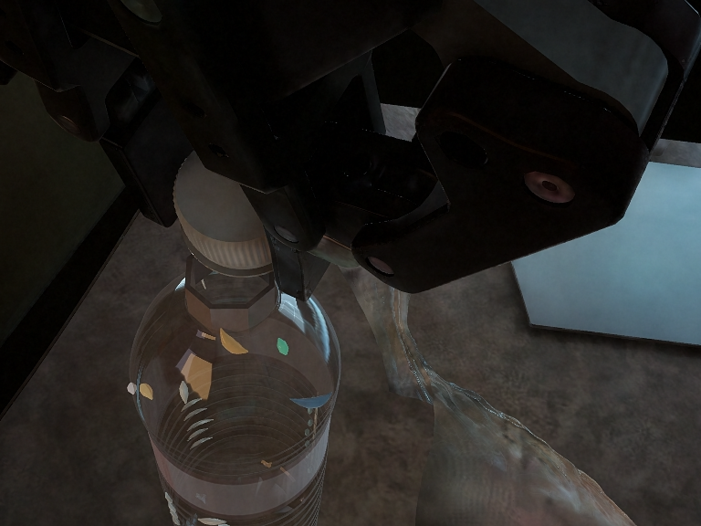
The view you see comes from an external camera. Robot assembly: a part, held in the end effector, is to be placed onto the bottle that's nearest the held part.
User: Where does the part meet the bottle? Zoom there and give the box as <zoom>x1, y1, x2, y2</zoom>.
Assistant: <zoom>100, 100, 360, 360</zoom>
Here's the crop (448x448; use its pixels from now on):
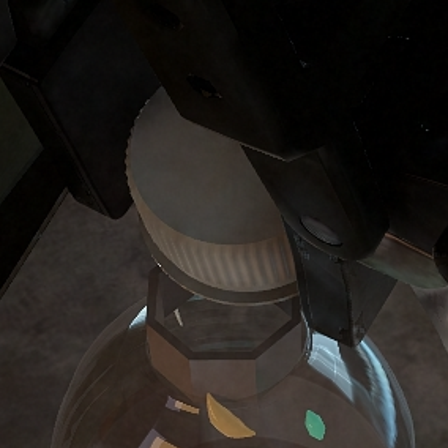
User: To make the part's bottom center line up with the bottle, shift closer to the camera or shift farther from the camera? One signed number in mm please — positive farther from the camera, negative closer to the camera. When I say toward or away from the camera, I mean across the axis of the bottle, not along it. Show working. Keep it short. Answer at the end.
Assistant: Bottom at [253, 201], bottle at [224, 296]
Gap along the axis ≈ 24.5 mm
Pushed straight on, it lands at [257, 305]
Its miss has a component of 11.1 px closer to the camera
Scale that way ≈ 5.45 px/mm
Offset = 11.1 / 5.45 = 2.0 mm
=> 2.0
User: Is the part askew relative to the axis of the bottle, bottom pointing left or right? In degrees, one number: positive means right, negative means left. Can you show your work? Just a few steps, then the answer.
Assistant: Bottom at [253, 201]
10 mm back along its center line: [243, 167]
If it were straight, that would be at [251, 151]
The difference has a component of 8.9 px left
At about 7.85 px/mm, that's 8.9 / 7.85 = 1.1 mm
Its back end leans asin(1.1 / 10) = 6° that way, so its bottom points right
=> 6
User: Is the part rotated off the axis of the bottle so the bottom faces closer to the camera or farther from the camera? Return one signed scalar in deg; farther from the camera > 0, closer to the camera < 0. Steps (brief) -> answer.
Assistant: Bottom at [253, 201]
10 mm back along its center line: [243, 167]
If it were straight, that would be at [251, 151]
The difference has a component of 13.6 px closer to the camera
At about 5.87 px/mm, that's 13.6 / 5.87 = 2.3 mm
Its back end leans asin(2.3 / 10) = 13° that way, so its bottom points farther from the camera
=> 13
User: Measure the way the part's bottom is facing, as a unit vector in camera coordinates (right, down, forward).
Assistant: [0.00, 0.38, 0.93]
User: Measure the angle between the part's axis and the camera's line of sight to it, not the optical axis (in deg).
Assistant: 27°
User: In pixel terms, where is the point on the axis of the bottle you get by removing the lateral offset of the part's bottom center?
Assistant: [217, 190]
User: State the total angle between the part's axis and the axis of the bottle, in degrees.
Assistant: 15°
